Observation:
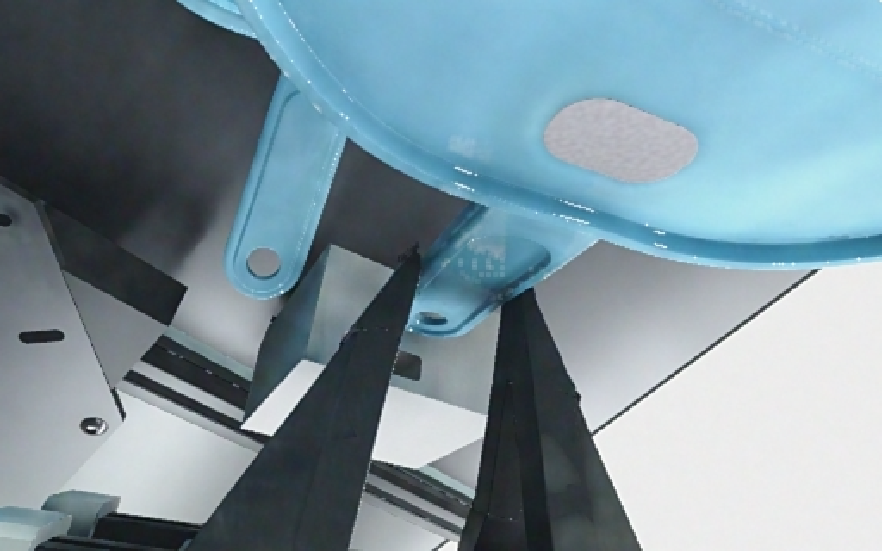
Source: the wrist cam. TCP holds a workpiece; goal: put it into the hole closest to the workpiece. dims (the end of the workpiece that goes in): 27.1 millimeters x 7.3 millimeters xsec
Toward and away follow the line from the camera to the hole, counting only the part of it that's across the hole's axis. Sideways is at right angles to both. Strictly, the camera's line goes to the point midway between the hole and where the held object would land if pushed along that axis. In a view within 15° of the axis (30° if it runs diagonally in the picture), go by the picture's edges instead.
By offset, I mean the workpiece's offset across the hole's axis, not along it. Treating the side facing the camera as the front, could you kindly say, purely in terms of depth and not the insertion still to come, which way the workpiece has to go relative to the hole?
Toward the front
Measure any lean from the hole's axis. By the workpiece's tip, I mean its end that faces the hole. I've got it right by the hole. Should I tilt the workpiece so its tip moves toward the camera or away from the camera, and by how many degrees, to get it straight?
Tip toward the camera, 18°
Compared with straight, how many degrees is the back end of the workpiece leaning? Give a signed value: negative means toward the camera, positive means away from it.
-18°
